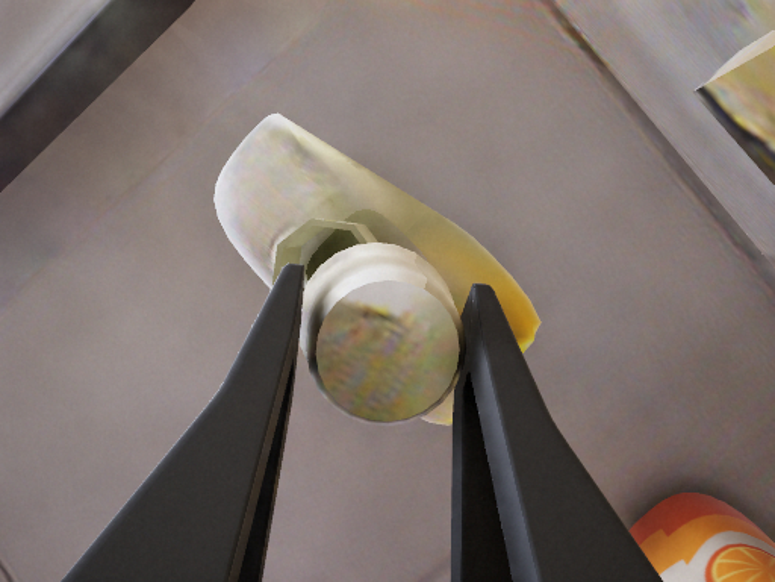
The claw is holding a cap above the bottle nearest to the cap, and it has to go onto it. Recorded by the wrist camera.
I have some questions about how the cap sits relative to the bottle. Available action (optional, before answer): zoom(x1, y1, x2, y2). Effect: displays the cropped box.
zoom(200, 50, 640, 490)
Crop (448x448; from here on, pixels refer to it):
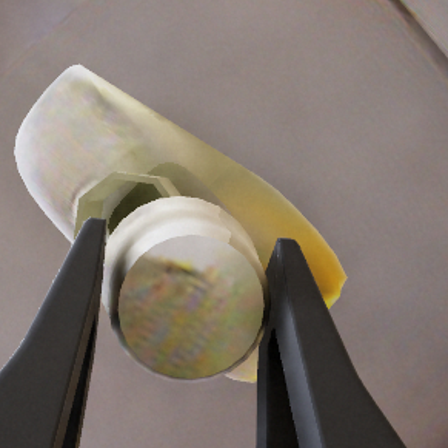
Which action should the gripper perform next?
Swing the cap's tail end 9.9 degrees to the left and 3.9 degrees toward the top of the picture, pivoting on its leading end. Move the cap 13 mm to the left and 8 mm toward the top of the picture. Then slide it straight on.
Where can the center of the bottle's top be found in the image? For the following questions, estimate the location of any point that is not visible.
x=128, y=227
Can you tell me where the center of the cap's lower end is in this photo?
x=179, y=275
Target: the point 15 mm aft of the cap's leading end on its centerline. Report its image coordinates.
x=185, y=292
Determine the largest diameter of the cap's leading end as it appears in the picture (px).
158
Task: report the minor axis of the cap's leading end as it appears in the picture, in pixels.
154
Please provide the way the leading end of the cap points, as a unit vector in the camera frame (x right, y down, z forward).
[-0.09, -0.15, 0.98]
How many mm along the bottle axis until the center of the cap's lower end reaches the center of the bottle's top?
Can't tell exactly from nearly end-on: about 15 to 33 mm. A look from the side would help.
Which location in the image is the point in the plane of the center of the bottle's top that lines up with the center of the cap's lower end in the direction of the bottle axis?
x=188, y=264
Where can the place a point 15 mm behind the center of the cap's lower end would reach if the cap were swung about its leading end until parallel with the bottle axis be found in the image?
x=170, y=286
